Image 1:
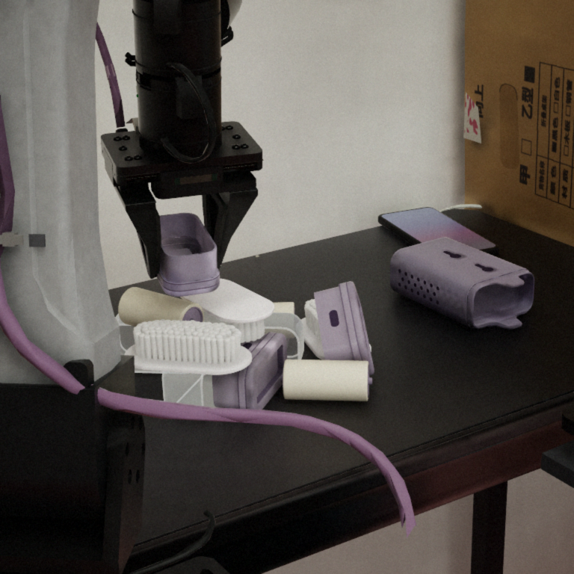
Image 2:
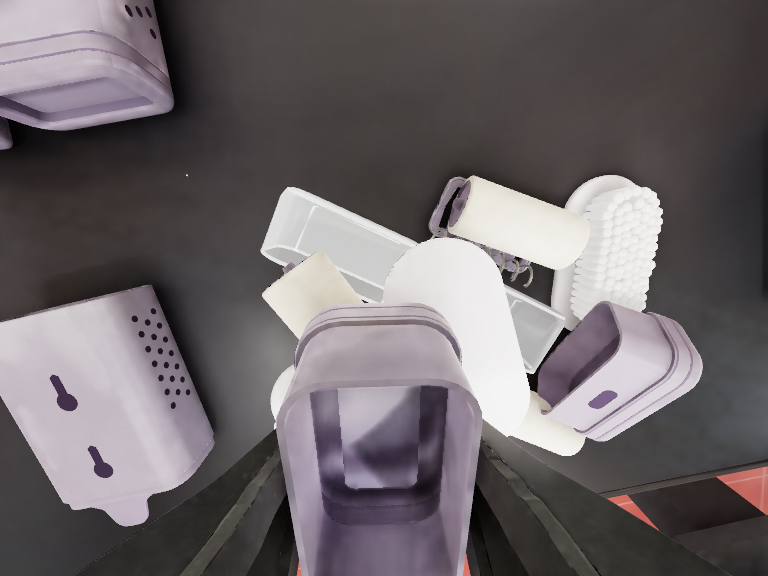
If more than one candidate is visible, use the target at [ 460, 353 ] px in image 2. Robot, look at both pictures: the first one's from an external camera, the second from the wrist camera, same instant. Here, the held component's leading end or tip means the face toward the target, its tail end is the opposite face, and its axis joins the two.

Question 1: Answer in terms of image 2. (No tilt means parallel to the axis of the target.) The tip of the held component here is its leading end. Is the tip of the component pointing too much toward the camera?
Yes
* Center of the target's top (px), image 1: [225, 297]
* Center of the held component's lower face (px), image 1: [182, 272]
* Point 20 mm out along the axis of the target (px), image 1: [224, 272]
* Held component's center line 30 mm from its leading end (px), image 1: [181, 236]
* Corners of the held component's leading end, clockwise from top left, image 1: [144, 254], [197, 247], [223, 291], [167, 299]
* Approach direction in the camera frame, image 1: [0.03, 0.93, 0.38]
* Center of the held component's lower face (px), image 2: [379, 408]
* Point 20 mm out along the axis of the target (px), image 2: [476, 379]
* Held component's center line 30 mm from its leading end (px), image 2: [382, 506]
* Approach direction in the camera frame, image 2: [-0.02, -0.22, 0.97]
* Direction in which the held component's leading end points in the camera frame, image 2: [-0.03, -0.34, 0.94]
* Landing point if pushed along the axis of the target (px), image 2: [379, 366]
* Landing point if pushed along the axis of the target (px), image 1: [185, 306]
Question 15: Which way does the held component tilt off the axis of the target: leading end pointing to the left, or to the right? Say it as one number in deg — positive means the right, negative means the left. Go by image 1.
-2
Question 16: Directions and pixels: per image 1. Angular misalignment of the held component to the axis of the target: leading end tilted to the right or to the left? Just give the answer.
Left
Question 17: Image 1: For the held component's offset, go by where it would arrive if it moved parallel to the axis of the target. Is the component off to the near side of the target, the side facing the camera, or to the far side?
near
